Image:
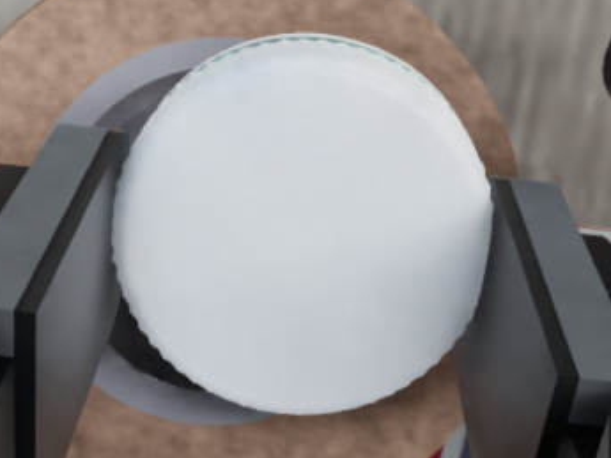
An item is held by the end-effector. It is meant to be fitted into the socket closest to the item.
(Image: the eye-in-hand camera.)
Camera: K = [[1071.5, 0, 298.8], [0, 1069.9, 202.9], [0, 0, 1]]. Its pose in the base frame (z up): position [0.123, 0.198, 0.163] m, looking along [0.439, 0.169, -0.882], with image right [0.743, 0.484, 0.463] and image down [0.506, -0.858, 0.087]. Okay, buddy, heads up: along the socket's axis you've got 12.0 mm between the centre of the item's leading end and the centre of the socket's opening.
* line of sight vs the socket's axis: 11 deg
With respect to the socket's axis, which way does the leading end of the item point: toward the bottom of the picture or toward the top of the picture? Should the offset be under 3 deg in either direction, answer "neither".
up
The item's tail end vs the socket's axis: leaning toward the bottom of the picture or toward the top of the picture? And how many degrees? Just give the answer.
down, 29 deg
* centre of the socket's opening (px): [219, 223]
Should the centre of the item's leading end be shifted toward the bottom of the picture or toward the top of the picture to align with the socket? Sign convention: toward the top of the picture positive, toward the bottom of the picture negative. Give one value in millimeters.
0.3
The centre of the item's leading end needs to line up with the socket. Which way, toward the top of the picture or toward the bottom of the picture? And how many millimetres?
up, 0.3 mm
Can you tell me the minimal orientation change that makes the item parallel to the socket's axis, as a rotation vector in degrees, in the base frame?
[-22, -13, -14]
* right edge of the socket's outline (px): [384, 223]
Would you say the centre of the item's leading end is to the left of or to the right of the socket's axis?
right
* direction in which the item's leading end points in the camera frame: [0.02, -0.30, 0.95]
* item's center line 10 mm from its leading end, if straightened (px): [304, 187]
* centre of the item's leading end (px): [304, 206]
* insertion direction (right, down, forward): [0.01, 0.20, 0.98]
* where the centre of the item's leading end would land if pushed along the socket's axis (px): [304, 226]
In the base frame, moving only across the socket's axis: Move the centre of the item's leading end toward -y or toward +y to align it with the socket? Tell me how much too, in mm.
-y, 4.7 mm
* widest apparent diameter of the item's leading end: 347 px
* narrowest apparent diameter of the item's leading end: 330 px
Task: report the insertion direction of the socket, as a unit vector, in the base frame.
[0.53, 0.00, -0.85]
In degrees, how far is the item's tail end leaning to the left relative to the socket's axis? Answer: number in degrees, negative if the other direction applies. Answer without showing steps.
1
